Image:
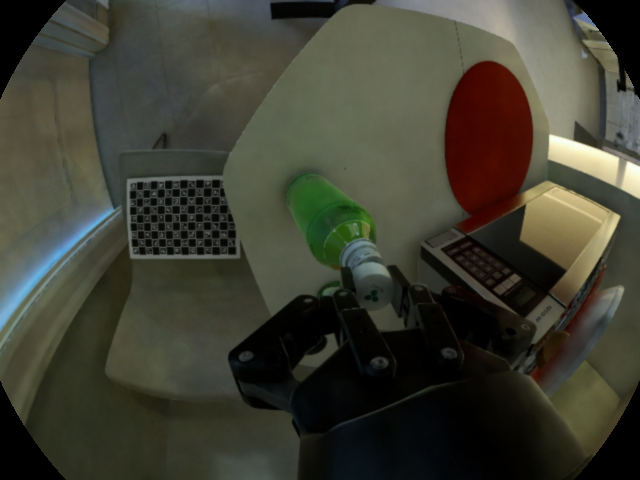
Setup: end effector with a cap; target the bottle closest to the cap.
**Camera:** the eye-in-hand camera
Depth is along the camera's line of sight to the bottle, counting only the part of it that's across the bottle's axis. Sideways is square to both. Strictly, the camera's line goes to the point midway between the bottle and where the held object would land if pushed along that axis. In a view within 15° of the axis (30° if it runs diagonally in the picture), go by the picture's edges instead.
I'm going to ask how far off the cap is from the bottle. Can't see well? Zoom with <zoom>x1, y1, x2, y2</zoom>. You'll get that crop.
<zoom>320, 210, 420, 310</zoom>
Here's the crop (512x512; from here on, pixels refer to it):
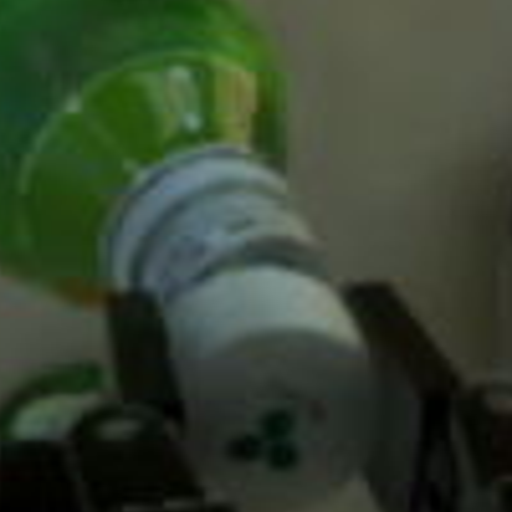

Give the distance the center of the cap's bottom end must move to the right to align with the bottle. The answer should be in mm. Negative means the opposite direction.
+4.9

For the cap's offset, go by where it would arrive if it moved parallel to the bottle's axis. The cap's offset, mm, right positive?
-4.9 mm

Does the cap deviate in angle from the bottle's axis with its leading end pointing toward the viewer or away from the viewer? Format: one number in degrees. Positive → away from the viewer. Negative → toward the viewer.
+16

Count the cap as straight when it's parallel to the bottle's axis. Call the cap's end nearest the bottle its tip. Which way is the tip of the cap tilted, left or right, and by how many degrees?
Right, 9 degrees

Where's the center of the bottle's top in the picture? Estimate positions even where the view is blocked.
[255, 309]

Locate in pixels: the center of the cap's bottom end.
[252, 362]

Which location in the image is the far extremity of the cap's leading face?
[303, 435]

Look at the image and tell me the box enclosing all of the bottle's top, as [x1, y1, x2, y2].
[177, 235, 330, 379]

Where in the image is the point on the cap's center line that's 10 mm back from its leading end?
[264, 399]

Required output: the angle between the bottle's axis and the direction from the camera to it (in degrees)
44°

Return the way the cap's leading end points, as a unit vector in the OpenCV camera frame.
[0.02, -0.34, 0.94]

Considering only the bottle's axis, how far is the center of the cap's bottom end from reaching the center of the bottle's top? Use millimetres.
9.4 mm

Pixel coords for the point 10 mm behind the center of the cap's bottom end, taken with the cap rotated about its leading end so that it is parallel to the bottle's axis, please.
[284, 405]

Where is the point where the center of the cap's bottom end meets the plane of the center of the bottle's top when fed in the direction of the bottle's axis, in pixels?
[224, 324]

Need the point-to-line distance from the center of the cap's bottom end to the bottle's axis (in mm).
5.1 mm
